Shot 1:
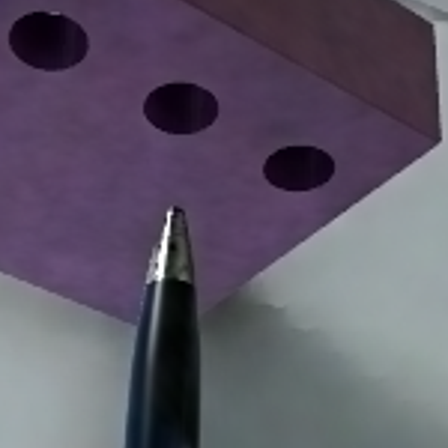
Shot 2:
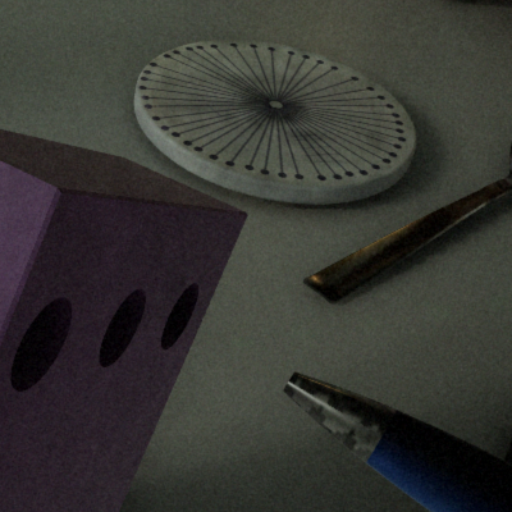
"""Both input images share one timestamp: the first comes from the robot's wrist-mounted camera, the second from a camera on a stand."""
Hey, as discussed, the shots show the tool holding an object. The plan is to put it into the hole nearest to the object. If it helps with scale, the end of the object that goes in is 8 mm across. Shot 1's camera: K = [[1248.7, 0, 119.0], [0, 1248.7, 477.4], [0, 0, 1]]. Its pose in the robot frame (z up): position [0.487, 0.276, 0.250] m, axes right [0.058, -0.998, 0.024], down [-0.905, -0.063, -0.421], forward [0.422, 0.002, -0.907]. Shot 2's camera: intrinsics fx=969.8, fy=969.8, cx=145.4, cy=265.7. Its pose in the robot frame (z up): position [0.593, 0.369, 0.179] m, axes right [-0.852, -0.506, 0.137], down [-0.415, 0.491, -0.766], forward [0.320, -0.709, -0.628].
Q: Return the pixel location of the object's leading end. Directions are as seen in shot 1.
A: (174, 212)
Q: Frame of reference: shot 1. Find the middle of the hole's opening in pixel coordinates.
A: (180, 109)
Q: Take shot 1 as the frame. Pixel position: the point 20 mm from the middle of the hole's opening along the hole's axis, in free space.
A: (176, 201)
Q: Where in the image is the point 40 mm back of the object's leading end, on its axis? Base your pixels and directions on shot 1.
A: (162, 441)
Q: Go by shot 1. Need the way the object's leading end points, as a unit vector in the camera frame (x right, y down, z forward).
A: [0.06, -0.94, 0.33]
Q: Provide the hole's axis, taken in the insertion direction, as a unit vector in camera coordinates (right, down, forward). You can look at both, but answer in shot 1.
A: [0.06, -0.90, 0.42]
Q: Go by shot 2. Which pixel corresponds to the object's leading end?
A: (289, 381)
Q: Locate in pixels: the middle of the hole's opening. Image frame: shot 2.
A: (123, 328)
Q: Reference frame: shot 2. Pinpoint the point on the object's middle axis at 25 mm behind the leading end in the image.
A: (452, 478)
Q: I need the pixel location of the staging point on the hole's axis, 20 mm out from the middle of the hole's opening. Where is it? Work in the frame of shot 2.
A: (237, 387)
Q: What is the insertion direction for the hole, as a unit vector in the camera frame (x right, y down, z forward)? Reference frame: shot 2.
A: [-0.85, -0.42, 0.32]
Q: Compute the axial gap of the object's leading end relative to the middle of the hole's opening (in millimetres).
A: 27.0 mm
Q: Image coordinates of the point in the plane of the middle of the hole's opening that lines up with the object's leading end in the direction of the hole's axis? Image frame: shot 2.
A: (126, 299)
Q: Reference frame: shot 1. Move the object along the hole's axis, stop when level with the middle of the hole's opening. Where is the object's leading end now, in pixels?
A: (181, 84)
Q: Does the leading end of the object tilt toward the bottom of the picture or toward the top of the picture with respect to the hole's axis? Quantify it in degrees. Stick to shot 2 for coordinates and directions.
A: up, 4°
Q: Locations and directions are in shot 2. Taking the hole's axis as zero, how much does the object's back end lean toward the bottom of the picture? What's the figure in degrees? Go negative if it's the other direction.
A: 4
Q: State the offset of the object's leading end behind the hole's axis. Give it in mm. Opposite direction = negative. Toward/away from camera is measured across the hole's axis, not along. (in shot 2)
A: -4.7
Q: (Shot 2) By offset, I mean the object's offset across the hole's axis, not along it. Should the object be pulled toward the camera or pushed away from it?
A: pushed
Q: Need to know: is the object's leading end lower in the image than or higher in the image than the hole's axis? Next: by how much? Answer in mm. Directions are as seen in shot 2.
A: higher, 4.1 mm
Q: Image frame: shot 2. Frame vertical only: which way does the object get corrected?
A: Toward the bottom
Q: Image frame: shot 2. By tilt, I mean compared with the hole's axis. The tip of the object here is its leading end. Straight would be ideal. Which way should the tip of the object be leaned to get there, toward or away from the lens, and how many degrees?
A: Away from the lens, 4°
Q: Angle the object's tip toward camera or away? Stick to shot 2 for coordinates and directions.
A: away
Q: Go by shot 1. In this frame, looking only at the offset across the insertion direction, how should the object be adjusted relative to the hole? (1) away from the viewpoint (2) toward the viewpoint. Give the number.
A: 1
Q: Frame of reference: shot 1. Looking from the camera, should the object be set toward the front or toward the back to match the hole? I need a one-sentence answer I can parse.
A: It should be set toward the back.
